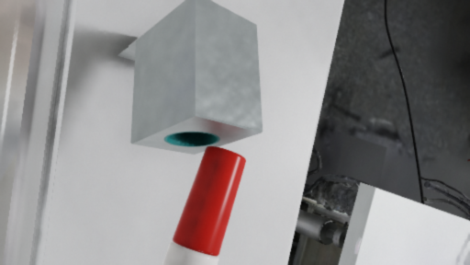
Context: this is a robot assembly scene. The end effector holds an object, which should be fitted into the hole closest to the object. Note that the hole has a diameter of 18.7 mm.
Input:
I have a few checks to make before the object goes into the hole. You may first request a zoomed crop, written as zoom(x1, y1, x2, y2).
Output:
zoom(80, 65, 280, 265)
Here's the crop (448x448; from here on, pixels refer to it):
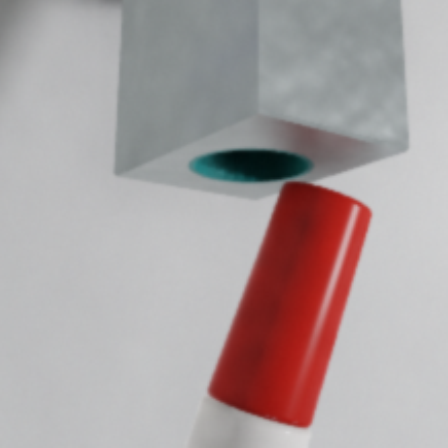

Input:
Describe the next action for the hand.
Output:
Swing the object's rear end 19° right and 4° toward the camera, pivoting on its leading end. Shift the object 1.2 cm left. Then push it straight in.
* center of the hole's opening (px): [251, 166]
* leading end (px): [328, 196]
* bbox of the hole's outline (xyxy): [193, 150, 308, 181]
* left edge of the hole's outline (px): [193, 167]
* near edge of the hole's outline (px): [248, 150]
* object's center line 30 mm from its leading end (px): [268, 378]
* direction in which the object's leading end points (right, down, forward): [0.30, -0.92, 0.23]
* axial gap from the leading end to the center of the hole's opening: 0.5 cm
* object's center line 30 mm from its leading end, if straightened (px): [333, 388]
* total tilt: 20°
